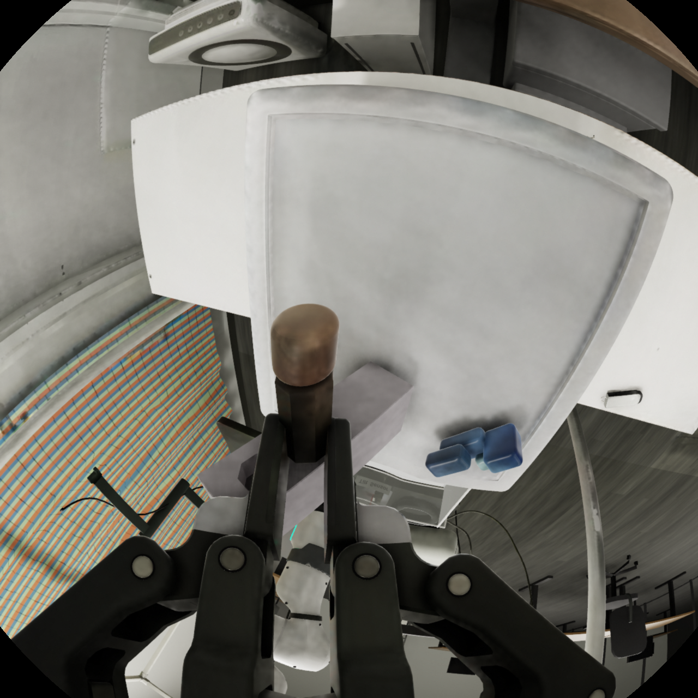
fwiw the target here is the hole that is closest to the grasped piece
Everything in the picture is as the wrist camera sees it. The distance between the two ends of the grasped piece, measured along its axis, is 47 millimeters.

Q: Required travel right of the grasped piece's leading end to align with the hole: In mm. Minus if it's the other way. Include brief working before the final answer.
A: Leading end at [307, 447], hole at [260, 471]
Gap along the axis ≈ 11.6 mm
Pushed straight in, it lands at [308, 466]
Its miss has a component of 47.7 px right
Scale that way ≈ 2.9 px/mm
Offset = 47.7 / 2.9 = 16.4 mm
=> -16.4
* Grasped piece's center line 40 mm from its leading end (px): [301, 343]
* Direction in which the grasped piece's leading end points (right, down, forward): [-0.06, 0.81, 0.58]
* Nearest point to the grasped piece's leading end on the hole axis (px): [255, 452]
